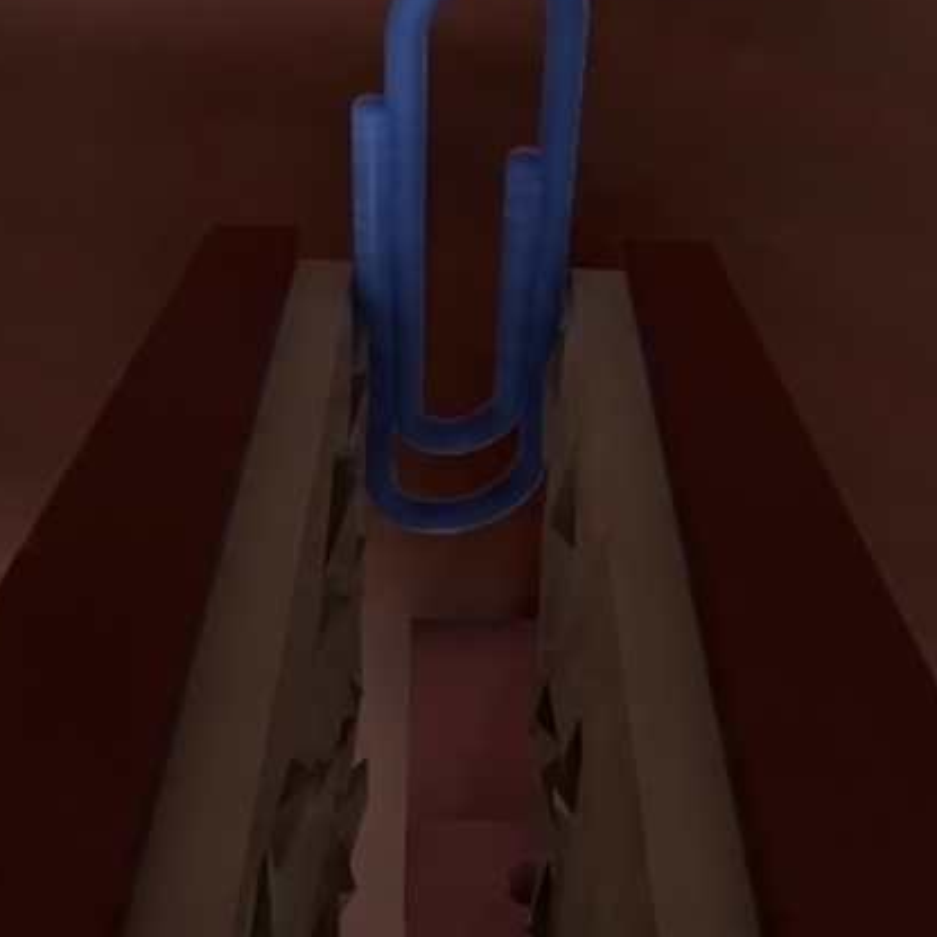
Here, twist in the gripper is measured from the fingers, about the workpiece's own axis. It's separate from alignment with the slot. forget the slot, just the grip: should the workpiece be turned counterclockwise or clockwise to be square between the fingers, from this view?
clockwise
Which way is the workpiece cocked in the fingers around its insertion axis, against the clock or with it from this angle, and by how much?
Against the clock, 14°
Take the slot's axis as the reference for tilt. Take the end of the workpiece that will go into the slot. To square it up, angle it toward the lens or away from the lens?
Away from the lens
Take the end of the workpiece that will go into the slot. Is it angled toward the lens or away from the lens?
Toward the lens
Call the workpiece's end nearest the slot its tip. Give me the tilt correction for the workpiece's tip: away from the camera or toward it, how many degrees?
Away from the camera, 4°
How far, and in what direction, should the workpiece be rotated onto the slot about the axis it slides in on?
13 degrees clockwise
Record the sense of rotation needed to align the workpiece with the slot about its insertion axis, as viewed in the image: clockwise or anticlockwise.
clockwise
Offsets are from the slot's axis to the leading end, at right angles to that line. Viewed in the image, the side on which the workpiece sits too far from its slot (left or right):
Left
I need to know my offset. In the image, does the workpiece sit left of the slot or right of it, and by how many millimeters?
Left of it, 8.3 mm
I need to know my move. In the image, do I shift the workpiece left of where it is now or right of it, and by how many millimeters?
Right of it, 8.3 mm
